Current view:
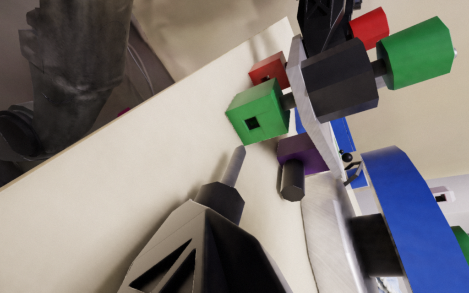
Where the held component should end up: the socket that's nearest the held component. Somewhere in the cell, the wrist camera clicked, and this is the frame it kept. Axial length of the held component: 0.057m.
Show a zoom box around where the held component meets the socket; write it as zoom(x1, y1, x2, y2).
zoom(190, 90, 320, 220)
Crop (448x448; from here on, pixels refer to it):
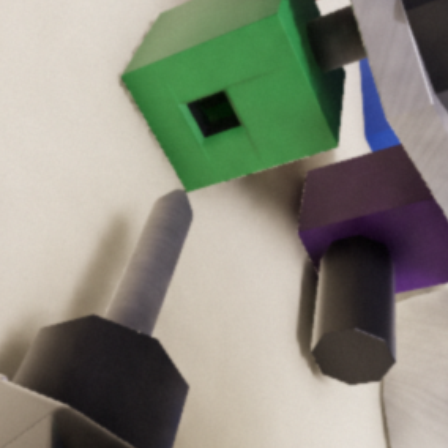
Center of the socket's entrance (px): (212, 116)
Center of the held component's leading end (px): (179, 194)
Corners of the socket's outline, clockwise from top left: (184, 106), (222, 91), (241, 126), (203, 140)
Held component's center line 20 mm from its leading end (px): (135, 305)
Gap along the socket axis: 22 mm
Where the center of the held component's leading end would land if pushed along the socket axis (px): (214, 107)
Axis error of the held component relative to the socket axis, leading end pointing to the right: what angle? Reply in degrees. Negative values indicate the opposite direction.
0
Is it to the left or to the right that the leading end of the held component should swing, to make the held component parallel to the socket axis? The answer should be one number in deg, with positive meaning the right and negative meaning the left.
0
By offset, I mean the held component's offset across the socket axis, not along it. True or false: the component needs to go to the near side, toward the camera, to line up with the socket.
False
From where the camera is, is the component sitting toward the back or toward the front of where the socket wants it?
front
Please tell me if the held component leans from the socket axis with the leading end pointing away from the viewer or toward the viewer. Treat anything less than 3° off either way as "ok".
ok
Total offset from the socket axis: 2 mm
